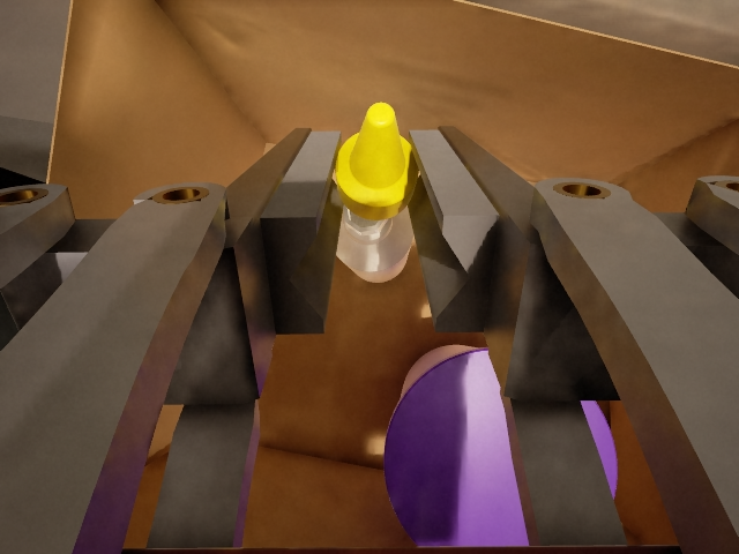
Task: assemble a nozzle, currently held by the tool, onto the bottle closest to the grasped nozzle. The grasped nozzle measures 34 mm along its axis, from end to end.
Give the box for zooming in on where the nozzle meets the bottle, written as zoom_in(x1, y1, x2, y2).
zoom_in(270, 80, 470, 280)
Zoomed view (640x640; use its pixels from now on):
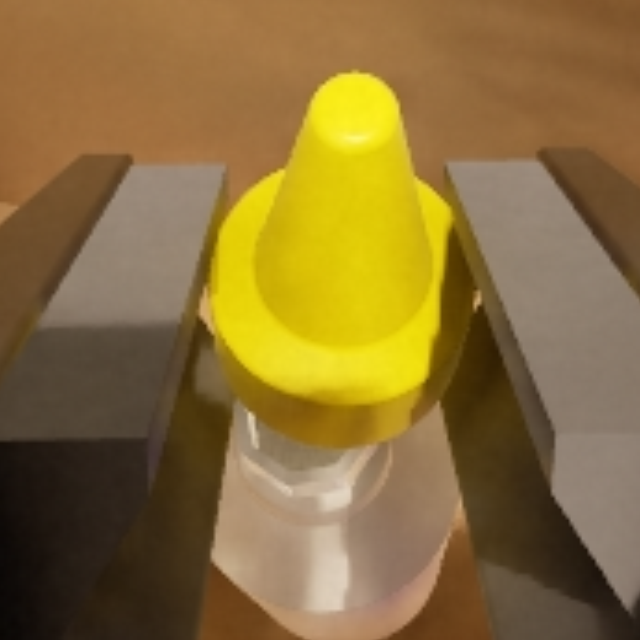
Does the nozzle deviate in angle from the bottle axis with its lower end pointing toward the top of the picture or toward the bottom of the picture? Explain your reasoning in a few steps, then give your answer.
Lower end at [338, 335]
30 mm back along its center line: [352, 143]
If it were straight, that would be at [317, 203]
The difference has a component of 61.5 px toward the top of the picture
At about 15.98 px/mm, that's 61.5 / 15.98 = 3.8 mm
Its upper end leans asin(3.8 / 30) = 7° that way, so its lower end points toward the bottom of the picture
Final answer: Down
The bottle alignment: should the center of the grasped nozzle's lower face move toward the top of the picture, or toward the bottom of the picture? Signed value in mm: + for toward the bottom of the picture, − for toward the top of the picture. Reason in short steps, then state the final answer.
Lower end at [338, 335], bottle at [304, 414]
Gap along the axis ≈ 31.5 mm
Pushed straight on, it lands at [351, 416]
Its miss has a component of 3.3 px toward the bottom of the picture
Scale that way ≈ 9.49 px/mm
Offset = 3.3 / 9.49 = 0.3 mm
Final answer: -0.3
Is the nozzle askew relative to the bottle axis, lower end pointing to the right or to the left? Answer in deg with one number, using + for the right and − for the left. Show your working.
Lower end at [338, 335]
30 mm back along its center line: [352, 143]
If it were straight, that would be at [317, 203]
The difference has a component of 34.3 px to the right
At about 16.43 px/mm, that's 34.3 / 16.43 = 2.1 mm
Its upper end leans asin(2.1 / 30) = 4° that way, so its lower end points to the left
Final answer: -4
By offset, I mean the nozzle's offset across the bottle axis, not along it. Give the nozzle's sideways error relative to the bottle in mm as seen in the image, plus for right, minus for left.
+4.8 mm
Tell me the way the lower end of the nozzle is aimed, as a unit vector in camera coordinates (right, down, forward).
[-0.01, 0.19, 0.98]
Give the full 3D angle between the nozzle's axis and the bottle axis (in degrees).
8°
